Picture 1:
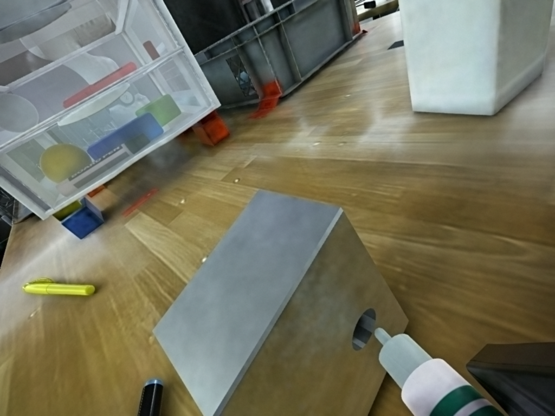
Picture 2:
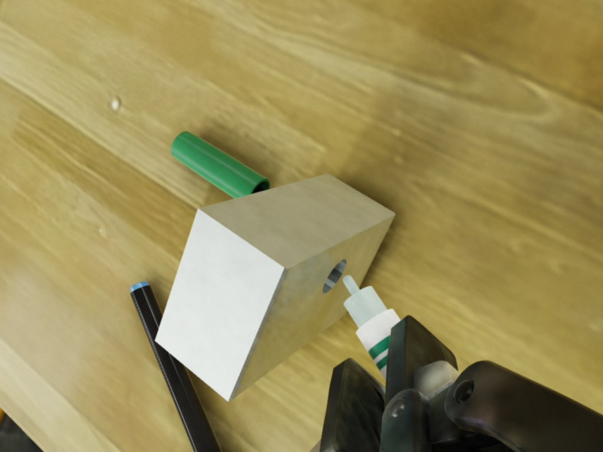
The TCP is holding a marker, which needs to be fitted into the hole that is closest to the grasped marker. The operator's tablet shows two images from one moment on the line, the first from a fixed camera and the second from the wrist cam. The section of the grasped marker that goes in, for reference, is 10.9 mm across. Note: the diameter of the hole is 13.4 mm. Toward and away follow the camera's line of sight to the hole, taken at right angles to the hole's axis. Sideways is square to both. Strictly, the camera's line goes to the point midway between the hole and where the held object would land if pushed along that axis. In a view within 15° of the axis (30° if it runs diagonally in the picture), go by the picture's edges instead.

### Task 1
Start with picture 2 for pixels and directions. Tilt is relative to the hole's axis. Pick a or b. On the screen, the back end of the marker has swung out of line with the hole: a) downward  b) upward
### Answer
a
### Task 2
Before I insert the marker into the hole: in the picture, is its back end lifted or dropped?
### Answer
Dropped
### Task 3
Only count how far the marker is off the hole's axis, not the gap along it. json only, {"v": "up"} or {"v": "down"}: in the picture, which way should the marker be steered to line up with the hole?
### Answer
{"v": "down"}
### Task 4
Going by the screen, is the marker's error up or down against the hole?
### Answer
The error is up on the screen.
